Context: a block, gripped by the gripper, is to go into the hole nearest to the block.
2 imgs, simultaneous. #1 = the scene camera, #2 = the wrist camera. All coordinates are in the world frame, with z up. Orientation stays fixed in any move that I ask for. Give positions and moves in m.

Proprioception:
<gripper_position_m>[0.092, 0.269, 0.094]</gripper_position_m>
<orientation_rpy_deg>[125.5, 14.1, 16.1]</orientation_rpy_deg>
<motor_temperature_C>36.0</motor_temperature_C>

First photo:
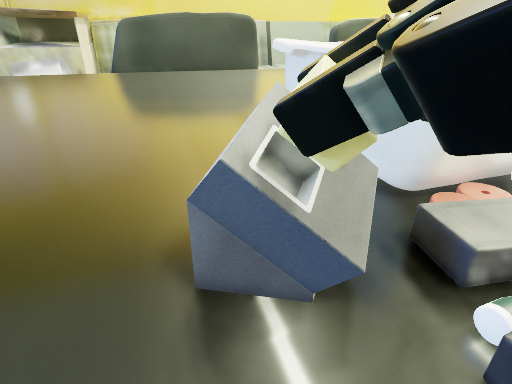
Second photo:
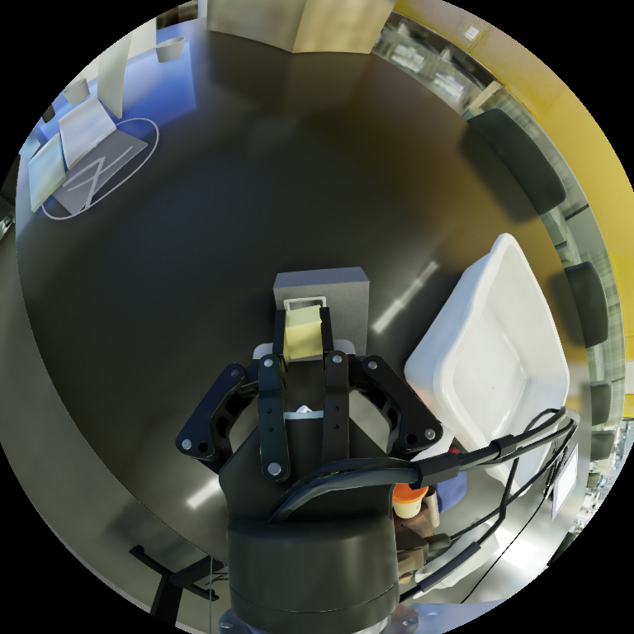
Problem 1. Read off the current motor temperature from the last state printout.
36.0 C
